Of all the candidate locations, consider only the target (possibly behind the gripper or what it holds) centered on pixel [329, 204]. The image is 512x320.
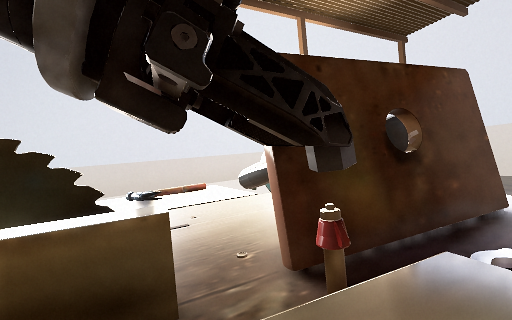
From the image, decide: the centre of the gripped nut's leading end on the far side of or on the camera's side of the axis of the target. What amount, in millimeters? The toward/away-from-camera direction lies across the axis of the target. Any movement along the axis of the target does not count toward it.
Hard to tell from this view: probably between 7.0 mm to the camera's side and 4.0 mm to the far side. A closer look or another angle would help.
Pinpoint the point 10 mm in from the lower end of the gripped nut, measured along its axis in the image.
(329, 148)
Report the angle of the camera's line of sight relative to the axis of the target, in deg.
78
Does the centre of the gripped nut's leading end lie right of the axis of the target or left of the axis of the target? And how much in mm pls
3.2 mm right
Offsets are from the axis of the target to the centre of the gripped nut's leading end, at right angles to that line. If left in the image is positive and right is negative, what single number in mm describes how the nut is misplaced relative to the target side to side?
-3.2 mm
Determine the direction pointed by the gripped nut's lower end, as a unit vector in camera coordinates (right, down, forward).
[0.21, 0.96, 0.15]
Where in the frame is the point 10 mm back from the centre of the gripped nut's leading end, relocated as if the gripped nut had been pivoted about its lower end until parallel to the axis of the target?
(330, 148)
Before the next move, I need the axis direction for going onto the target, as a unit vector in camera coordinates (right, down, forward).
[0.09, 1.00, 0.01]
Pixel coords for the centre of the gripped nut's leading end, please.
(332, 166)
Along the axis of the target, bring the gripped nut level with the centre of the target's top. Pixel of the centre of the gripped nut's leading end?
(335, 204)
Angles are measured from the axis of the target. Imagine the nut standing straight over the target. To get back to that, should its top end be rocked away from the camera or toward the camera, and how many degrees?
Away from the camera, 10 degrees.
